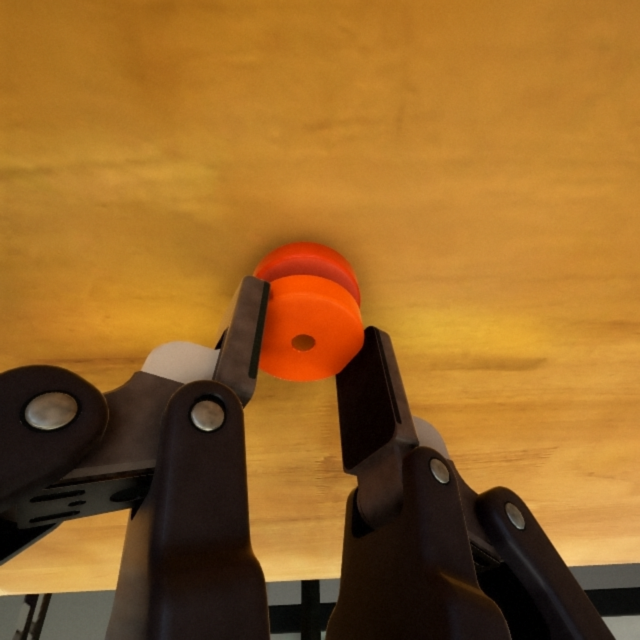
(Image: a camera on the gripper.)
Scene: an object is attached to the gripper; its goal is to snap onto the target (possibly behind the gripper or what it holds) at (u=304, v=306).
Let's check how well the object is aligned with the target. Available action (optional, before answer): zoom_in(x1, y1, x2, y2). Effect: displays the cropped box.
zoom_in(150, 130, 390, 370)
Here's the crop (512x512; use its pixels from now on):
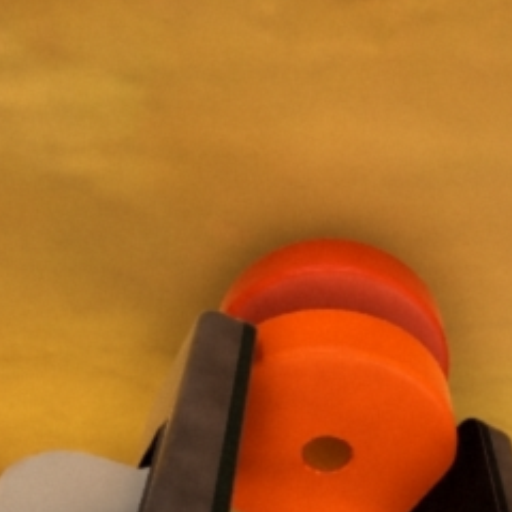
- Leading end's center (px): (326, 410)
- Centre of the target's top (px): (330, 376)
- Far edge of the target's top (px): (329, 465)
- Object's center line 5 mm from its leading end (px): (326, 432)
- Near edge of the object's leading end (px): (327, 305)
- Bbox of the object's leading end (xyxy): [202, 306, 448, 492]
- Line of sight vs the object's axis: 41°
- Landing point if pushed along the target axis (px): (327, 392)
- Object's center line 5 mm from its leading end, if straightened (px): (326, 431)
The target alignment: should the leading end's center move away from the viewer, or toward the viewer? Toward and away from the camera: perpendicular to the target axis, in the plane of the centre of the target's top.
Toward
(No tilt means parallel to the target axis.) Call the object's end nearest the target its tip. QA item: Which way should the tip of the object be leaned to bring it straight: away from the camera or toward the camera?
The tip should be leaned 3° away from the camera.
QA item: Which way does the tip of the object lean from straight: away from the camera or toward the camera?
The tip leans 3° toward the camera.
